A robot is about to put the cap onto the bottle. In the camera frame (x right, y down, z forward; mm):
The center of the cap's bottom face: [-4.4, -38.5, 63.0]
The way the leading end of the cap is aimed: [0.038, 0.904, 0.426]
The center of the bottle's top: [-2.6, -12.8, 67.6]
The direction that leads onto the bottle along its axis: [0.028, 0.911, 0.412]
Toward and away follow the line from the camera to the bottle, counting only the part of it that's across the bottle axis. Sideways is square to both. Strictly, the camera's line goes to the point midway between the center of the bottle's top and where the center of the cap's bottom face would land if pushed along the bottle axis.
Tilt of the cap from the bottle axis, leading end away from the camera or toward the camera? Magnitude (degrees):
away, 1°
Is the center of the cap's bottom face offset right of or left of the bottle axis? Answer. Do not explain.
left
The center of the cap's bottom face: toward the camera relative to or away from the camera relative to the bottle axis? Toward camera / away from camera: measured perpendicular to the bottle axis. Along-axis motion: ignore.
away
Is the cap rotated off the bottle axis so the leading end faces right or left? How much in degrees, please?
right, 1°
